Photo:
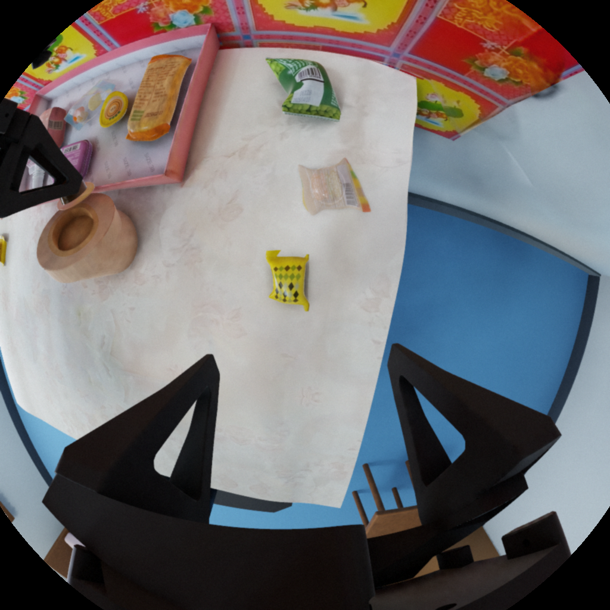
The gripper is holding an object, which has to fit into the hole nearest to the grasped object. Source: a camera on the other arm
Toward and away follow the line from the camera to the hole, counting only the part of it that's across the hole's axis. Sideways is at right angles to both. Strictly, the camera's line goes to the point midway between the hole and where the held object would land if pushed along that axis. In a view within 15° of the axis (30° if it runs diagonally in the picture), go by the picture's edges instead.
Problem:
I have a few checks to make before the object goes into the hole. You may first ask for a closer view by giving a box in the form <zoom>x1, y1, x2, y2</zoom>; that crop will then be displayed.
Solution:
<zoom>20, 140, 140, 260</zoom>
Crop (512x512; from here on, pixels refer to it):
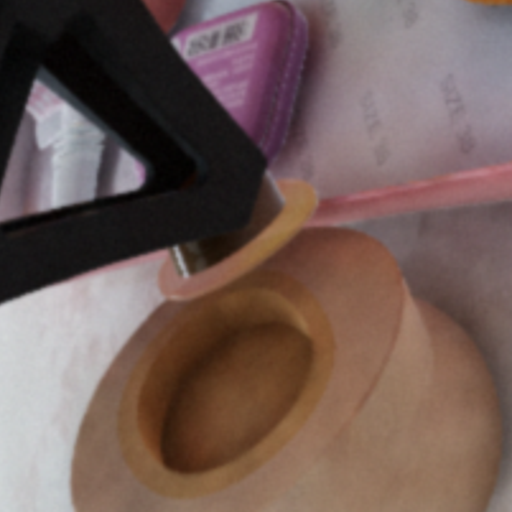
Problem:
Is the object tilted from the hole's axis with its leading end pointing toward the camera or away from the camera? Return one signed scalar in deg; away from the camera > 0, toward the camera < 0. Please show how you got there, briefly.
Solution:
Leading end at [239, 236]
10 mm back along its center line: [221, 196]
If it were straight, that would be at [221, 200]
The difference has a component of 4.5 px away from the camera
At about 2.06 px/mm, that's 4.5 / 2.06 = 2.2 mm
Its tail end leans asin(2.2 / 10) = 13° that way, so its leading end points toward the camera
So: -13
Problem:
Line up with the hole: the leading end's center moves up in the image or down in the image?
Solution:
down
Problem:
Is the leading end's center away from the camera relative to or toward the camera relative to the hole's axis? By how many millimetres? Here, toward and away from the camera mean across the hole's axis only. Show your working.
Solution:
Leading end at [239, 236], hole at [224, 373]
Gap along the axis ≈ 10.4 mm
Pushed straight in, it lands at [257, 271]
Its miss has a component of 59.1 px away from the camera
Scale that way ≈ 2.46 px/mm
Offset = 59.1 / 2.46 = 24.0 mm
So: away, 24.0 mm
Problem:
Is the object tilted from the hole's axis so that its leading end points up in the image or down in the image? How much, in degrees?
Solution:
down, 3°
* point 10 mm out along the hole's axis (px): [202, 339]
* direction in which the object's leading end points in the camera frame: [-0.08, 0.57, 0.82]
